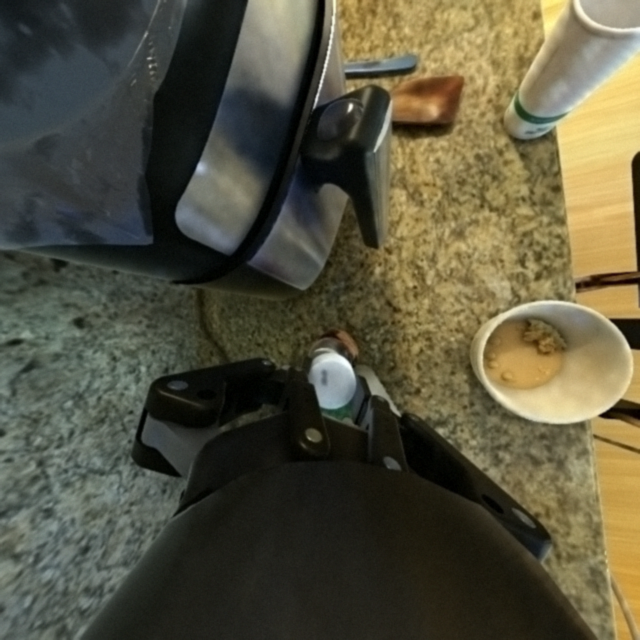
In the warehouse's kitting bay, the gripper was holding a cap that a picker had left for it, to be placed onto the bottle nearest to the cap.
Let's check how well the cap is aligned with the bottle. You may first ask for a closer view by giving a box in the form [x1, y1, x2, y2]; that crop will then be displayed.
[290, 320, 390, 420]
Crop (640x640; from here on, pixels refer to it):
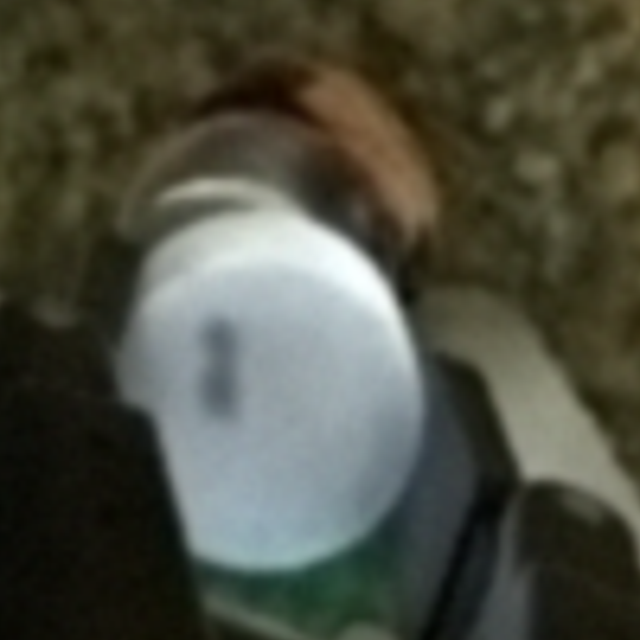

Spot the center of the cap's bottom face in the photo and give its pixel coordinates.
(255, 360)

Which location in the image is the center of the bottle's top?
(203, 317)

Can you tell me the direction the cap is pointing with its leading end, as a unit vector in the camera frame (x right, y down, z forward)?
[0.02, -0.06, 1.00]

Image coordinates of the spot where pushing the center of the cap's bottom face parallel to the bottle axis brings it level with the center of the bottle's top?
(268, 340)

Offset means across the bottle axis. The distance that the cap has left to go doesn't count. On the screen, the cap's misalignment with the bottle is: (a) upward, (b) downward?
(b) downward

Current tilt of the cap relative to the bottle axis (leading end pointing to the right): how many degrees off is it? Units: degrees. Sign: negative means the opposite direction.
-12.7

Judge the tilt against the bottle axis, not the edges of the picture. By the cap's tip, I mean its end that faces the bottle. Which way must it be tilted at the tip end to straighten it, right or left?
right

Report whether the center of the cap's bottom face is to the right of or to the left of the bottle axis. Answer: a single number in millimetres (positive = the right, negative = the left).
+9.4

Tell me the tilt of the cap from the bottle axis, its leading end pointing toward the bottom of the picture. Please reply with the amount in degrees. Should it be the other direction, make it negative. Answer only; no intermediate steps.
-2.8

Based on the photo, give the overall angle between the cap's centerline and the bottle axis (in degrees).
13.1 degrees
